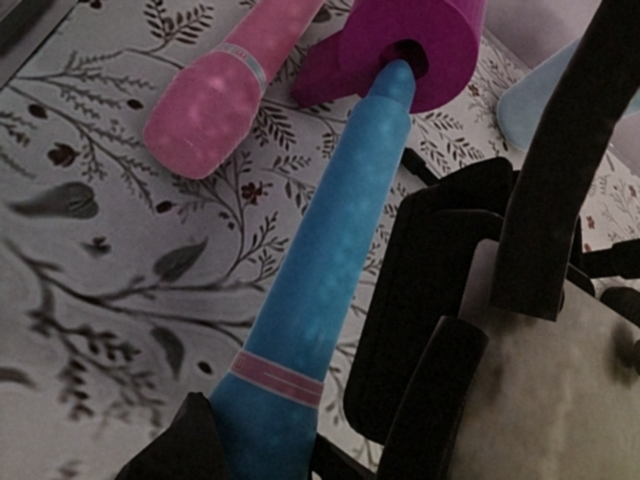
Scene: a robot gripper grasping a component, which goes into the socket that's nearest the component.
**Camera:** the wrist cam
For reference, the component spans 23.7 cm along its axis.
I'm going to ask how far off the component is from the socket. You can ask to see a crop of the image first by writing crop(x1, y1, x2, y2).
crop(260, 0, 460, 200)
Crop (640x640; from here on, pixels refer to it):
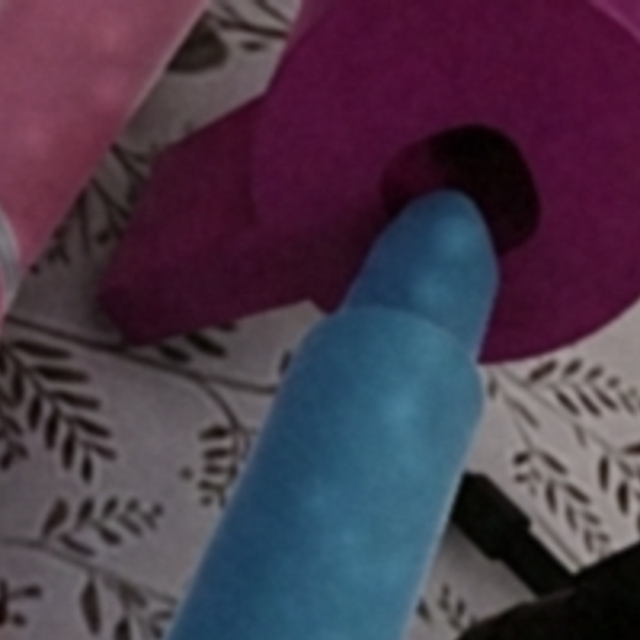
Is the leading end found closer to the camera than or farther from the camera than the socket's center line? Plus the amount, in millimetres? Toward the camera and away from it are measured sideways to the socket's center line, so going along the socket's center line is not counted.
2.9 mm farther
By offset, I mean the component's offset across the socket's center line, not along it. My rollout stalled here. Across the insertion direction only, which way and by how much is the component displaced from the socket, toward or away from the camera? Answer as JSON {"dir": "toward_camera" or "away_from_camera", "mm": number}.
{"dir": "away_from_camera", "mm": 2.9}
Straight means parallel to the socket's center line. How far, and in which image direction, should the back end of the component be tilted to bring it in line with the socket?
4° to the right
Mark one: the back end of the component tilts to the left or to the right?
left
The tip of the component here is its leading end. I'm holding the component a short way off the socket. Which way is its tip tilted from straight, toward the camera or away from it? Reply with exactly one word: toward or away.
toward
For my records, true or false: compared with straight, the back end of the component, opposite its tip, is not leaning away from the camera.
False
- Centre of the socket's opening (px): (459, 201)
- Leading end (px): (449, 232)
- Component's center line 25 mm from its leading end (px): (407, 336)
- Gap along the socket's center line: 4.5 mm
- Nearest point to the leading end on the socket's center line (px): (454, 218)
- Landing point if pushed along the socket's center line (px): (454, 214)
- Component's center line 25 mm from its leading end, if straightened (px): (419, 336)
